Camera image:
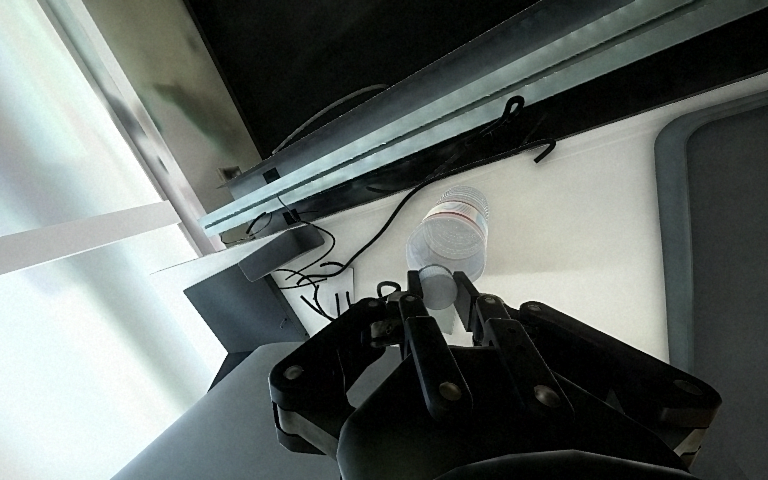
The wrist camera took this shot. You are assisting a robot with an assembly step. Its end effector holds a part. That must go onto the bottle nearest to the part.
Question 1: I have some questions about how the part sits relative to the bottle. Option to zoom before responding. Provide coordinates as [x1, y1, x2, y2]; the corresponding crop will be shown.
[400, 220, 500, 320]
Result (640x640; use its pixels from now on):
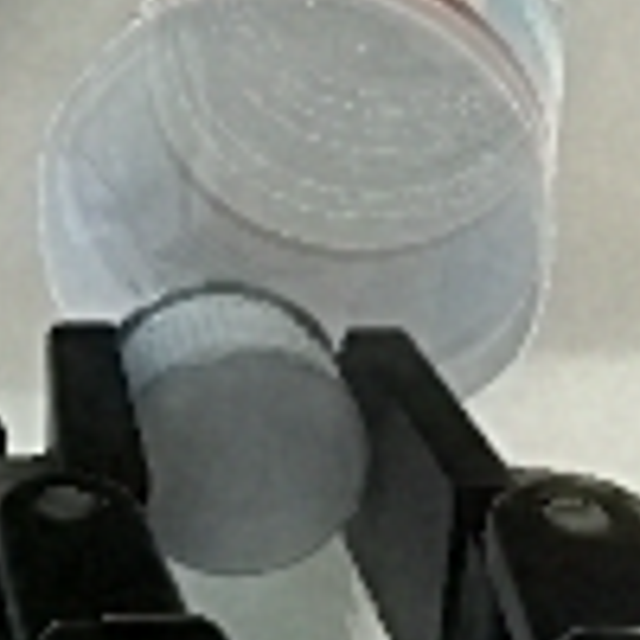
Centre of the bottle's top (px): (229, 357)
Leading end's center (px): (215, 396)
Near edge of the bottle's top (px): (263, 272)
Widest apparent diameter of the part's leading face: 256 px
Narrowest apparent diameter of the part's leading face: 232 px
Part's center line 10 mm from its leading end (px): (230, 437)
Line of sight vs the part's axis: 26°
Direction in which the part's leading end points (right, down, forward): [0.04, -0.25, 0.97]
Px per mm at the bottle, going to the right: 9.1
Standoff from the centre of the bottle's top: 8.4 mm
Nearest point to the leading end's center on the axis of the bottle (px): (213, 396)
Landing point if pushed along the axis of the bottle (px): (231, 357)
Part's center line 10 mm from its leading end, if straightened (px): (195, 448)

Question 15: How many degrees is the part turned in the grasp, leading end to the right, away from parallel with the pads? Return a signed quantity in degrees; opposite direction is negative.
0

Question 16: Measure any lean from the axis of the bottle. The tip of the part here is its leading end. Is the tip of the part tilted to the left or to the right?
The tip is tilted to the left.

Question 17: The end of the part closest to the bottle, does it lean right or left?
It leans left.

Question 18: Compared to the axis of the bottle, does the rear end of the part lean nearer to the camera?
Yes

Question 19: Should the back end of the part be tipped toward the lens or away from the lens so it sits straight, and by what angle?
Away from the lens, 15°
